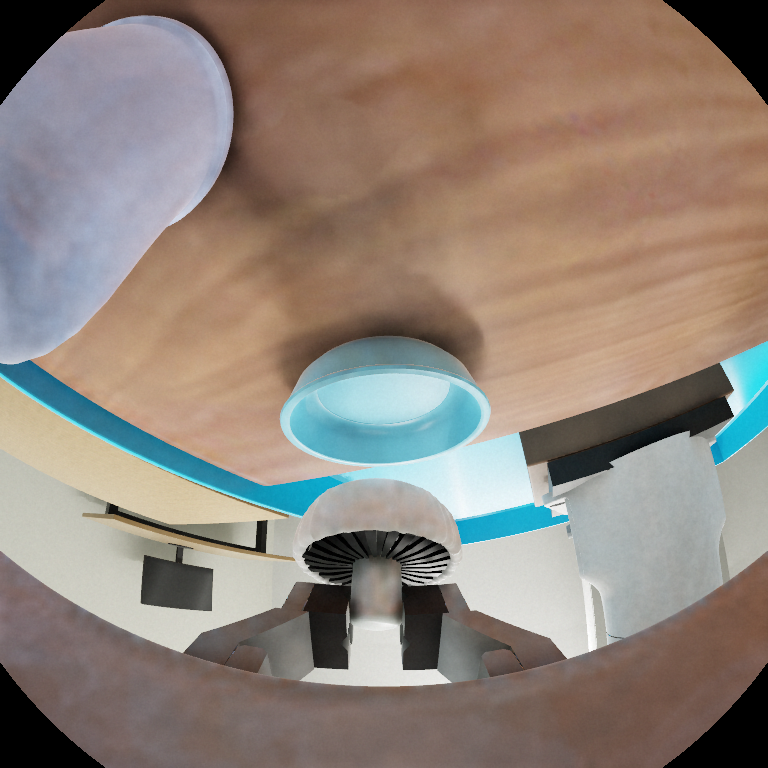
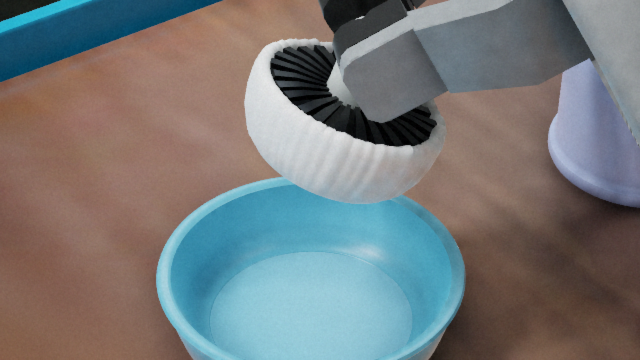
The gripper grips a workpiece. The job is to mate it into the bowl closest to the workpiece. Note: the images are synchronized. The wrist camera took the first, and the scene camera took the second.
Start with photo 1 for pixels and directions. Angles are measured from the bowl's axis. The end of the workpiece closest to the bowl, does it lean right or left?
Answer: It leans right.
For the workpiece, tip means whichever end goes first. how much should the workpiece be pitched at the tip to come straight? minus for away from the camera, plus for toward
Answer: +22.2°
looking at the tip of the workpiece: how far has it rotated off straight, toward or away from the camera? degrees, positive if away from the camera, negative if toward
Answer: +22.2°
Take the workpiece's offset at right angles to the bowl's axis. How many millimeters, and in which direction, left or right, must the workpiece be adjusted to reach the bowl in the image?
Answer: 3.7 mm, right
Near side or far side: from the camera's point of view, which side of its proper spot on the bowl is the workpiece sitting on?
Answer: Near side
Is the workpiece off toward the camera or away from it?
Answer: toward
